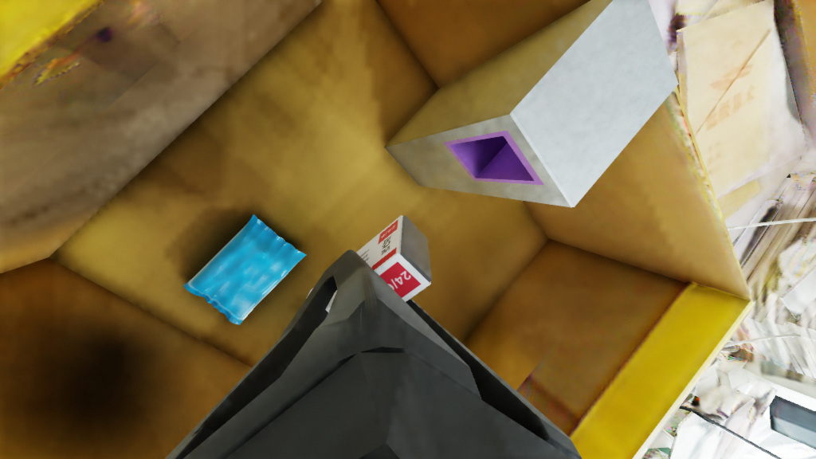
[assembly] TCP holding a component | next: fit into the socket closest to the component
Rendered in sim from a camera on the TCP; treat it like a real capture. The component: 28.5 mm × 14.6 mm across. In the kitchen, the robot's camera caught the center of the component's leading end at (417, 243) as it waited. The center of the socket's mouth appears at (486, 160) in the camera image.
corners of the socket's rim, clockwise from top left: (449, 144), (503, 135), (534, 181), (475, 178)
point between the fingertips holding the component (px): (357, 273)
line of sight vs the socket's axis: 65°
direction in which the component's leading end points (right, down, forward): [0.75, -0.60, -0.29]
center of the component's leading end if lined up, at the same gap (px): (415, 240)
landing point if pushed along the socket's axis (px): (483, 169)
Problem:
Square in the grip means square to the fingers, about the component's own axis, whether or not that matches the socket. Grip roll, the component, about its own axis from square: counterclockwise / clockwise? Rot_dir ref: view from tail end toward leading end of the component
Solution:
counterclockwise
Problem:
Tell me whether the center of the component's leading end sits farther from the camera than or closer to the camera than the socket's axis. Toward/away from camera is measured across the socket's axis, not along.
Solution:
farther
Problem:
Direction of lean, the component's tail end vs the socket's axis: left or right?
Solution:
left
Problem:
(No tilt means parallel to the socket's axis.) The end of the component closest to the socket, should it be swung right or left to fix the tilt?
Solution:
It should be swung left.
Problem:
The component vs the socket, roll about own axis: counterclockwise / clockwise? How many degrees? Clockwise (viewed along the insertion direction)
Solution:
4° counterclockwise
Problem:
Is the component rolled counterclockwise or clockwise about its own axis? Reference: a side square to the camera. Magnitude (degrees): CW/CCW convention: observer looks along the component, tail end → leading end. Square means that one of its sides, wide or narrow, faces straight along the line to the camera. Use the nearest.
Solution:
23° clockwise
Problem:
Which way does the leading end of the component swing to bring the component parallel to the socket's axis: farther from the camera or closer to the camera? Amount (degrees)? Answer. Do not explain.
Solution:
22° farther
